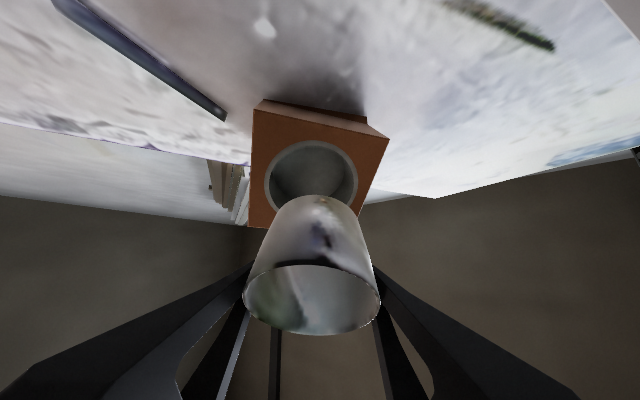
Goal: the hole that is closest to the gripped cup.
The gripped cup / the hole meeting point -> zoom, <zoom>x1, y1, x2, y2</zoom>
<zoom>200, 110, 430, 340</zoom>
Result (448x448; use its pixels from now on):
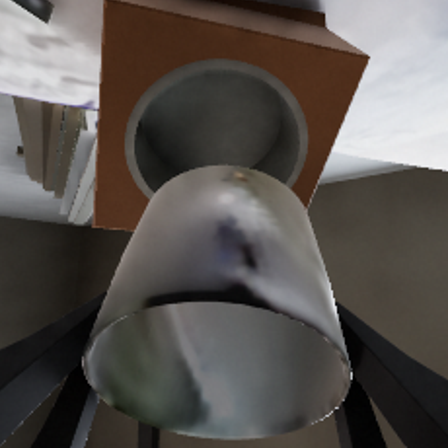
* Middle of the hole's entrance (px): [220, 151]
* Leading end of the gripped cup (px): [227, 231]
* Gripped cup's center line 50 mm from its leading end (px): [218, 372]
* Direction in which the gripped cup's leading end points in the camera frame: [0.03, -0.58, 0.82]
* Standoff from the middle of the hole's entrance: 32.6 mm

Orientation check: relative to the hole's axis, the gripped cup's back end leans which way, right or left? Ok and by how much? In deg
Left, 9.3°

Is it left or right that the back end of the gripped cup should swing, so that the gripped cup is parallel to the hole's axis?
Right

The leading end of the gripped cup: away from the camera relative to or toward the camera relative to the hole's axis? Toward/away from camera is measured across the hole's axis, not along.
Away
